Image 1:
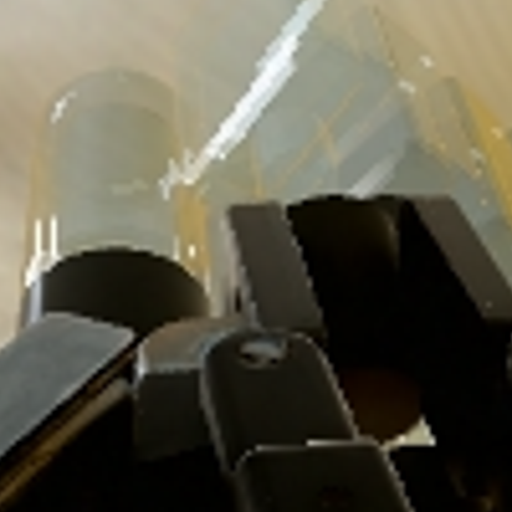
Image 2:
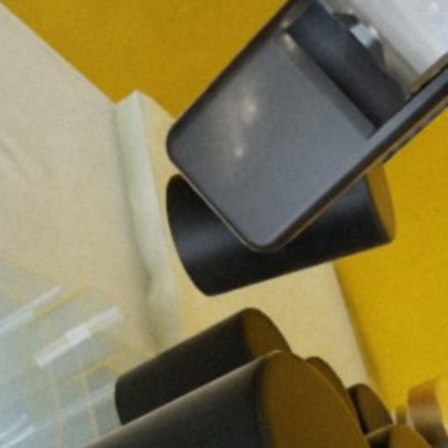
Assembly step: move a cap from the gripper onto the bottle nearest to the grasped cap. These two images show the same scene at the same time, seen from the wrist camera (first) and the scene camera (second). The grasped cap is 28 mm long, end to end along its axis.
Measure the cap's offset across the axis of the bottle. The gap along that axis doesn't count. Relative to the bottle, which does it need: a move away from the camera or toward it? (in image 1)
away

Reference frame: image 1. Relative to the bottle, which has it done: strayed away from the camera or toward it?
toward

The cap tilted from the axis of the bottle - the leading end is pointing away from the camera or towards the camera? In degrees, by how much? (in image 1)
12° towards
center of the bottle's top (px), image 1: [298, 183]
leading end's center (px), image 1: [324, 244]
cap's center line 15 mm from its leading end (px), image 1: [339, 332]
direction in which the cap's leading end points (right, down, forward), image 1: [0.01, -0.68, 0.73]
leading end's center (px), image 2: [195, 235]
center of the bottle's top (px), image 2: [104, 319]
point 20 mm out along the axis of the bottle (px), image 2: [205, 261]
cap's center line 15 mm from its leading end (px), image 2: [289, 203]
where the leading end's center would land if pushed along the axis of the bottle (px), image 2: [94, 296]
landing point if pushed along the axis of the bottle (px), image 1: [307, 160]
